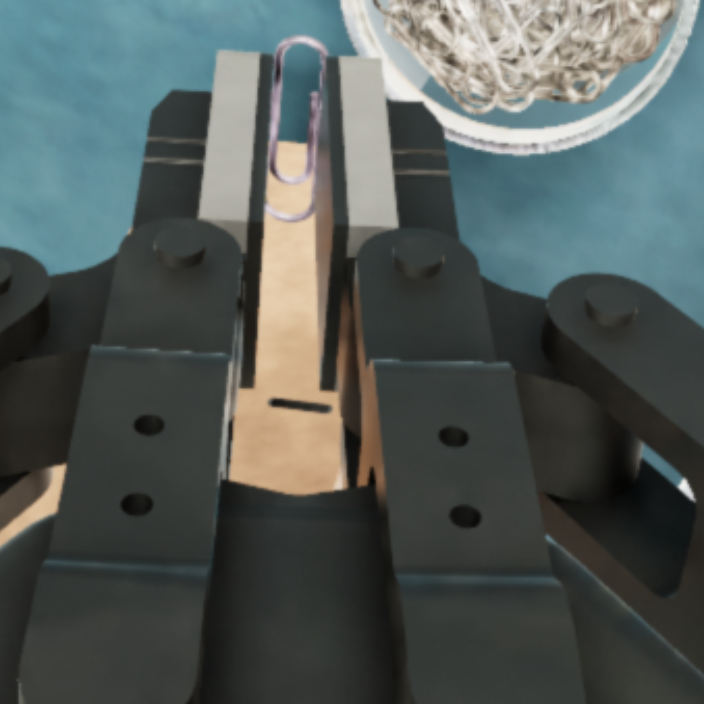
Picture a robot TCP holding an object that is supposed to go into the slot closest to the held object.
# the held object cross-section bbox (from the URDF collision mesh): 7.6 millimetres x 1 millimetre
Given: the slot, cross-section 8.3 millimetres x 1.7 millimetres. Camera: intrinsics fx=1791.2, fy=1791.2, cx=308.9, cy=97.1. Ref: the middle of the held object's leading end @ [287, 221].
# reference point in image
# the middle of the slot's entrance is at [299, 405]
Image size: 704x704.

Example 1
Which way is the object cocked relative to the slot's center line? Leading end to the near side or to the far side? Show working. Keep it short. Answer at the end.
Leading end at [287, 221]
20 mm back along its center line: [295, 96]
If it were straight, that would be at [278, 88]
The difference has a component of 7.4 px to the near side
At about 4.47 px/mm, that's 7.4 / 4.47 = 1.7 mm
Its tail end leans asin(1.7 / 20) = 5° that way, so its leading end points to the far side
Answer: far side
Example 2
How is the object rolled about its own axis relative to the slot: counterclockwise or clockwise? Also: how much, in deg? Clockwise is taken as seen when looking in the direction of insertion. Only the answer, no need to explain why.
5° counterclockwise
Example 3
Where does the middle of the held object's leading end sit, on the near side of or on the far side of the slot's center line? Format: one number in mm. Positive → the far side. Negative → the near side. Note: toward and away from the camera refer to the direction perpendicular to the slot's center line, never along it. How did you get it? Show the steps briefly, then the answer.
Leading end at [287, 221], slot at [299, 405]
Gap along the axis ≈ 34.4 mm
Pushed straight in, it lands at [299, 421]
Its miss has a component of 15.8 px to the near side
Scale that way ≈ 4.99 px/mm
Offset = 15.8 / 4.99 = 3.2 mm
Answer: -3.2
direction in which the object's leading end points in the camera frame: [-0.06, 0.79, 0.61]
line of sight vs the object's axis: 49°
